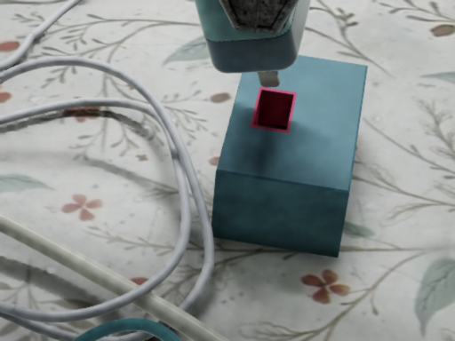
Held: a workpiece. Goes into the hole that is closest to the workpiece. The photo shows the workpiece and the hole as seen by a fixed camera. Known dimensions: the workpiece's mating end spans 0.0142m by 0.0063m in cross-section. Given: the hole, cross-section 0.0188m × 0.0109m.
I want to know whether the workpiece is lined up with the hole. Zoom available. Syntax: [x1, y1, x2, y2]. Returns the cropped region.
[200, 10, 360, 170]
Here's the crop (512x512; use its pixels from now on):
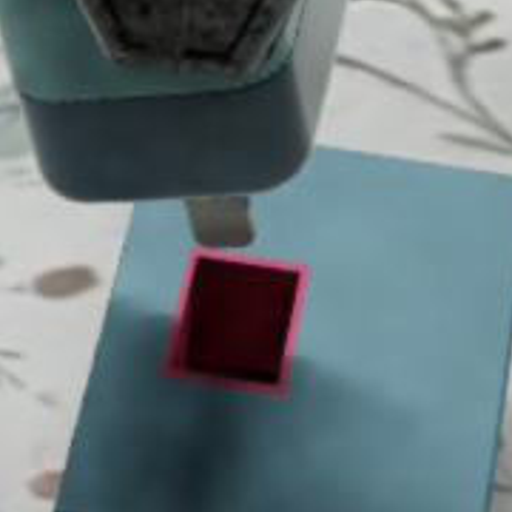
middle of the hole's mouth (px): (236, 319)
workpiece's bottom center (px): (238, 205)
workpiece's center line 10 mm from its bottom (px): (218, 126)
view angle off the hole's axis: 51°
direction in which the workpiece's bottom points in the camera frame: [0.22, 0.73, 0.65]
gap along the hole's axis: 14.2 mm
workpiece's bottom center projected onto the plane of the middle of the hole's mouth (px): (225, 316)
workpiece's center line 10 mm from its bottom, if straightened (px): (248, 124)

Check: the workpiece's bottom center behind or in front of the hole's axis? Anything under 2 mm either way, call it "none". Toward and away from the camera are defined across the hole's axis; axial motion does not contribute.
none

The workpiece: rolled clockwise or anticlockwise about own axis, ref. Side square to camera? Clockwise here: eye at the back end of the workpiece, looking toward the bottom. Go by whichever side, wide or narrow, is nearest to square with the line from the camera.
clockwise
